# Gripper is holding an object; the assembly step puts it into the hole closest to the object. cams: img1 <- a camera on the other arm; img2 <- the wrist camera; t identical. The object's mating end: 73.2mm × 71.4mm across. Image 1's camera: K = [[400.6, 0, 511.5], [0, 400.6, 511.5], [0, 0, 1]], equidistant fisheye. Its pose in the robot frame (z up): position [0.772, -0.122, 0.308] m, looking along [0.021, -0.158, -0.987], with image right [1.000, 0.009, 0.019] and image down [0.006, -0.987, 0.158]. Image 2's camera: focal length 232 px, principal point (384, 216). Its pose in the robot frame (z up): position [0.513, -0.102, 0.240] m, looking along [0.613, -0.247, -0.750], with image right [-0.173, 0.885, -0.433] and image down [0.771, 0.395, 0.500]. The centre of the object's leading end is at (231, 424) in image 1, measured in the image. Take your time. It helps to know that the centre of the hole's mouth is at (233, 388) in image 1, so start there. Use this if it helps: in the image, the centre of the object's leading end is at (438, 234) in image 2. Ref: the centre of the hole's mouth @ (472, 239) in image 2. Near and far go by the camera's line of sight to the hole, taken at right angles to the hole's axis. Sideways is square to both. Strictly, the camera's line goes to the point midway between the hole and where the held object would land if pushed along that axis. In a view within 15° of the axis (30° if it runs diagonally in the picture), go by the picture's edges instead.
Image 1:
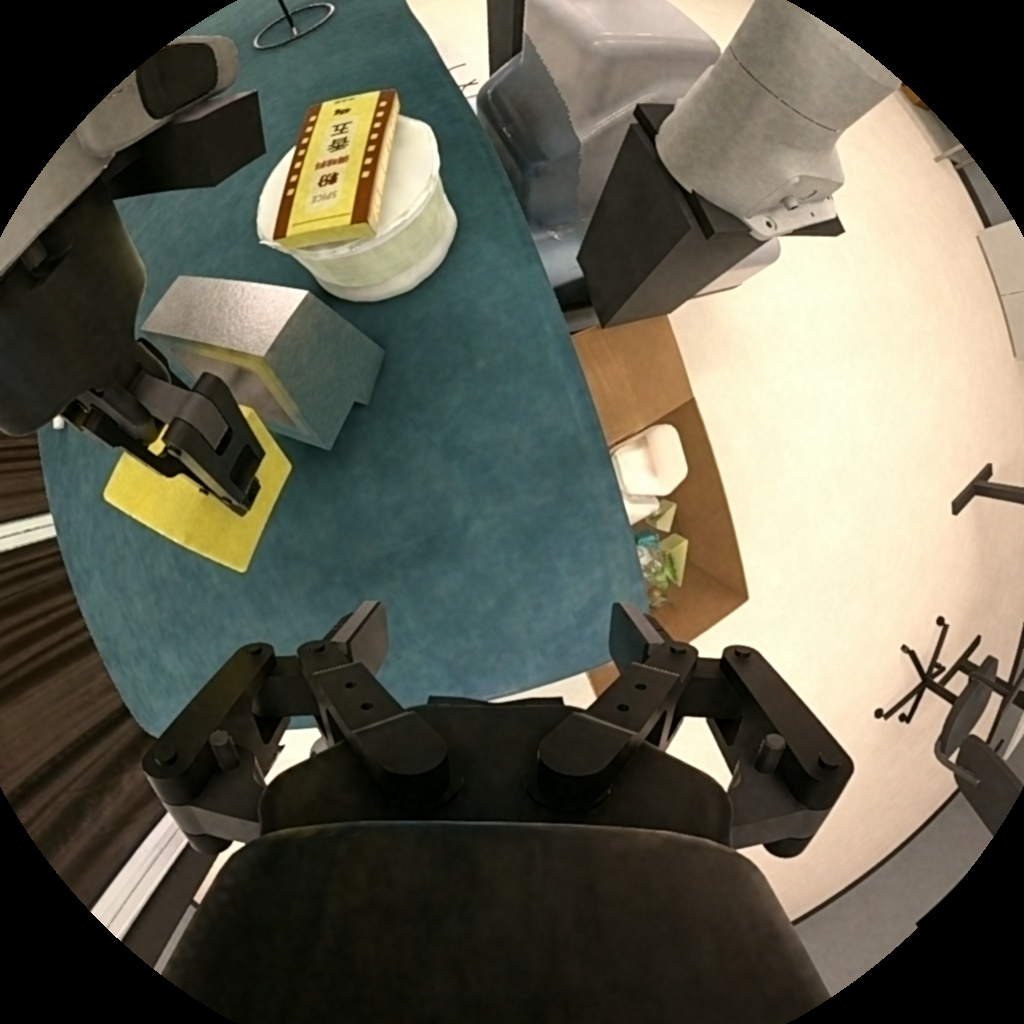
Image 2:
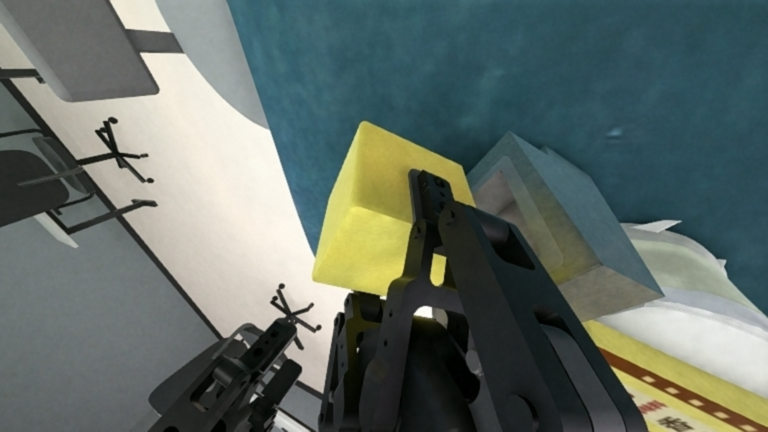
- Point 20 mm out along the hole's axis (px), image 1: (218, 418)
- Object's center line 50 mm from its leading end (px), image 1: (190, 500)
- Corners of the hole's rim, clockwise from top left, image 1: (166, 346), (253, 368), (300, 429), (221, 403)
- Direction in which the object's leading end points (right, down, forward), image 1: [0.29, -0.89, 0.35]
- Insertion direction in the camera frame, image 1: [0.30, -0.92, 0.26]
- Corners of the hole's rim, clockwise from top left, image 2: (435, 230), (500, 168), (544, 256), (443, 311)
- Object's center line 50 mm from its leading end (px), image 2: (372, 210)
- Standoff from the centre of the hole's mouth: 20.1 mm
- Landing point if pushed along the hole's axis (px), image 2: (461, 244)
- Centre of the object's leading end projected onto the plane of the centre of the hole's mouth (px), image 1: (247, 394)
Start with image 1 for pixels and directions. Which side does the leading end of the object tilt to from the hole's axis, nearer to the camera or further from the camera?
Further
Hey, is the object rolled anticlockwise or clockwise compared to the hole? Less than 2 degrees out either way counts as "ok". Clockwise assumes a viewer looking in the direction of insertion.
ok
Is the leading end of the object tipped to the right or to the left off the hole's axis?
Right
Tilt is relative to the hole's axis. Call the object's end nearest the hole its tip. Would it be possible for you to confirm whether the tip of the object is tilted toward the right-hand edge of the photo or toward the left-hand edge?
It is tilted toward the right-hand edge.
